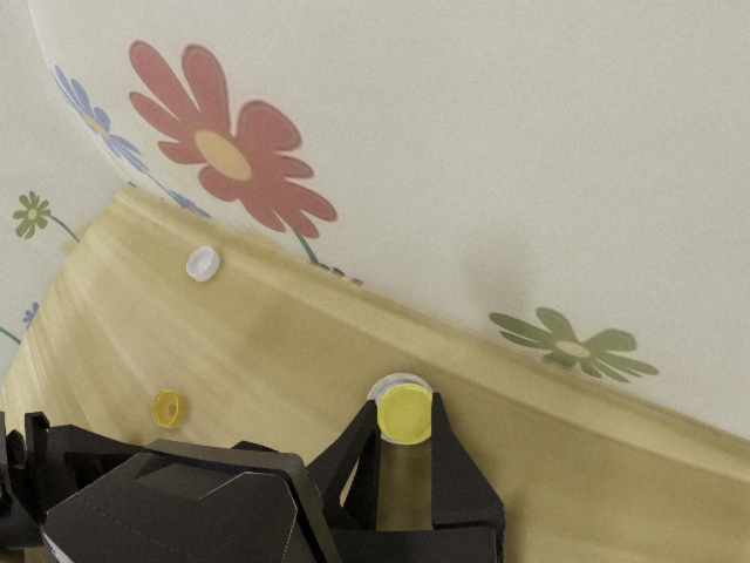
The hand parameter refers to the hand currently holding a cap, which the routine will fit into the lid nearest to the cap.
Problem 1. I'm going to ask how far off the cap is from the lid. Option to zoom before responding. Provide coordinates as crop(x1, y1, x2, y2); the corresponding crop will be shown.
crop(310, 310, 490, 490)
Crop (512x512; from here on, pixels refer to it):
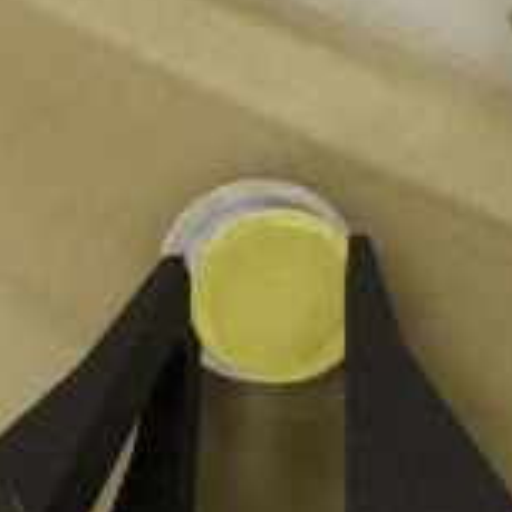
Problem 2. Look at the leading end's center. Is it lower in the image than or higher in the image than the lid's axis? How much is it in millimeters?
lower, 6 mm
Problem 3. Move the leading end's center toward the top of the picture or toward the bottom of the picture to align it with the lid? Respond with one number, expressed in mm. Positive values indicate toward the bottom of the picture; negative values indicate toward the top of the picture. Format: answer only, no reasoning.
-6
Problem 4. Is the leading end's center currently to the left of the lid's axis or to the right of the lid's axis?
right
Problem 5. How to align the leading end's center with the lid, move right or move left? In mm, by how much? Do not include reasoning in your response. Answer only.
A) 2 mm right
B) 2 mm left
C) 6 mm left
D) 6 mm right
C
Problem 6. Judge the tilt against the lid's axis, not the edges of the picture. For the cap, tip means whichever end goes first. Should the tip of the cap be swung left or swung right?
It should be swung left.
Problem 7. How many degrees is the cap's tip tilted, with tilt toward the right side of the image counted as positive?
5°
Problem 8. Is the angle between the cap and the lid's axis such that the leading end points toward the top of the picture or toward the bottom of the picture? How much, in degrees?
down, 5°
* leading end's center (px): [285, 303]
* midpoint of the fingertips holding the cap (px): [271, 267]
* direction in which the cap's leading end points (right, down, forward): [0.29, 0.55, 0.78]
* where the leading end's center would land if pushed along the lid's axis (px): [291, 309]
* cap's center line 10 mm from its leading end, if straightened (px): [280, 296]
